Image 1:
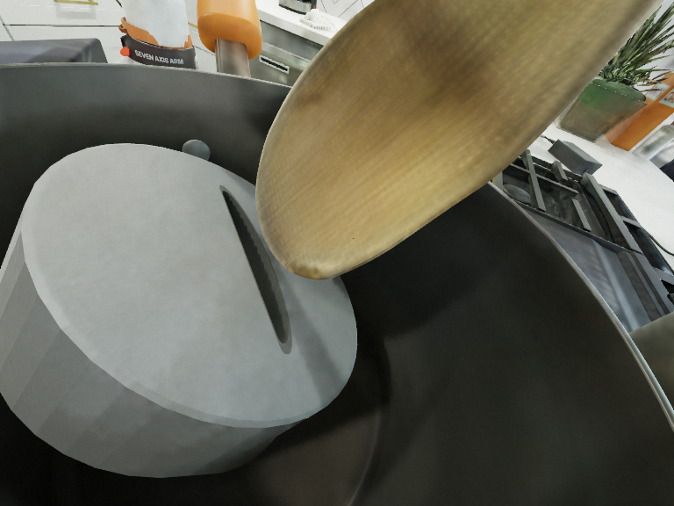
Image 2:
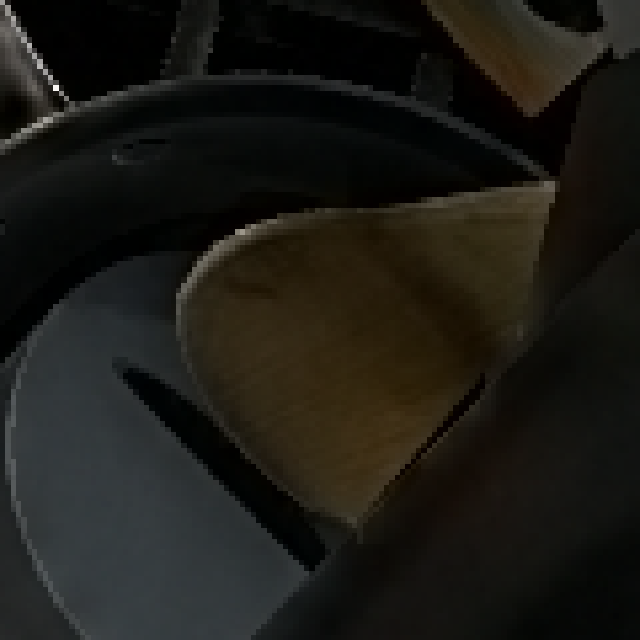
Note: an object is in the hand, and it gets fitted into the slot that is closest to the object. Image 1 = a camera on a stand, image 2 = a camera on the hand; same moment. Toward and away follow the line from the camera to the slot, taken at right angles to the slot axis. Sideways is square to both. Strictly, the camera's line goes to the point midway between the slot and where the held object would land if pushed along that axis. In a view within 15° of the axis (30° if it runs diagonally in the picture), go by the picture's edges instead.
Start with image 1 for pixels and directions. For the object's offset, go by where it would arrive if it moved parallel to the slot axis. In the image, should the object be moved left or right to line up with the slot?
Right
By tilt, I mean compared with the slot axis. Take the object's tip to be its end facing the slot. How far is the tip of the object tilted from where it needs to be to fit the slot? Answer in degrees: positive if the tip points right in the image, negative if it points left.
-4°
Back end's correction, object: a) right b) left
b
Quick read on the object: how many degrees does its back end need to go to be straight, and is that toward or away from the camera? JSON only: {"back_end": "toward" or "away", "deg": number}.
{"back_end": "away", "deg": 7}
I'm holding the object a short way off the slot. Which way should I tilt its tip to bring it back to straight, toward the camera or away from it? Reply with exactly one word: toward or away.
toward
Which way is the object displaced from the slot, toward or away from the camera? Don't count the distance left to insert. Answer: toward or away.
away
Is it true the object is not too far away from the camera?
No
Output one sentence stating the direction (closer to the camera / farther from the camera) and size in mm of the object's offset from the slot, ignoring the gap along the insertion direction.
The object is 7 mm farther from the camera.
